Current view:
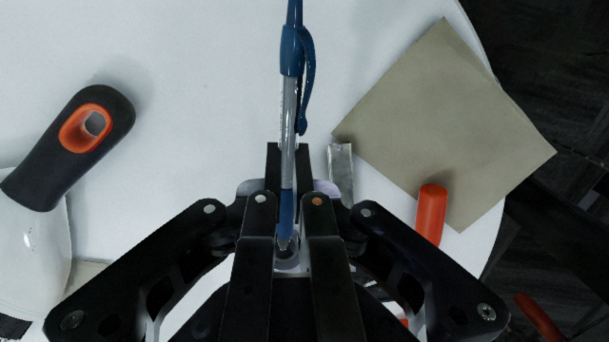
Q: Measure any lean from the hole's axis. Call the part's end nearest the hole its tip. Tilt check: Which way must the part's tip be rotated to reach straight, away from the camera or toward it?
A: The tip must be rotated 14° away from the camera.
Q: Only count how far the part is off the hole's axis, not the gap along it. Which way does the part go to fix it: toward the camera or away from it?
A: Away from the camera, 7.8 mm.
